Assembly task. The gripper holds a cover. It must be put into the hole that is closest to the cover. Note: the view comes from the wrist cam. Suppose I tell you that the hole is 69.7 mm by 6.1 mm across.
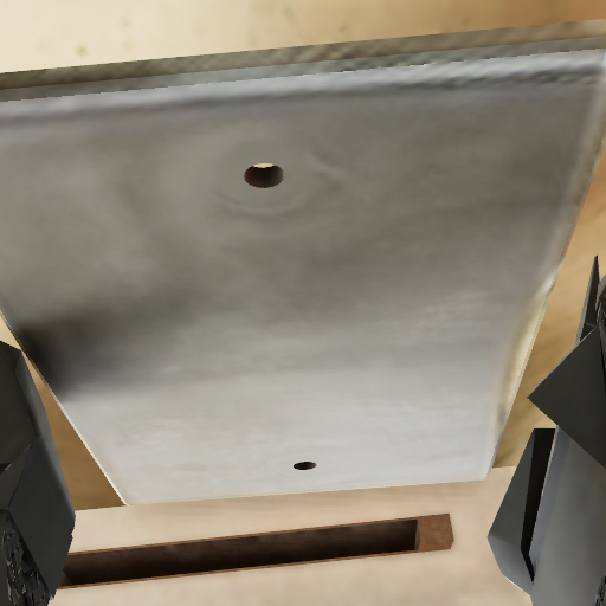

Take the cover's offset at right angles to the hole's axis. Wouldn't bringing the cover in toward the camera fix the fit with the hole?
Yes
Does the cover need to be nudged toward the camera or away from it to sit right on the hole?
Toward it
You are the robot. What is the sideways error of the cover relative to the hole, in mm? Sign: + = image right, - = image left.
+14.9 mm
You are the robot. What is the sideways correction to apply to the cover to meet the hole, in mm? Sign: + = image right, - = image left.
-14.9 mm
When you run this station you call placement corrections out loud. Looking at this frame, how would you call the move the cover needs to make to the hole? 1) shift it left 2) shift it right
1
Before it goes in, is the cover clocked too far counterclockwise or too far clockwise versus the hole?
clockwise
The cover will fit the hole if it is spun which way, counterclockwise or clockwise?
counterclockwise
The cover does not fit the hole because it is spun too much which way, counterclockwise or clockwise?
clockwise
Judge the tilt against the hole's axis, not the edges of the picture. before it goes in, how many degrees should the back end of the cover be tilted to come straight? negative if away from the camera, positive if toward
-7°
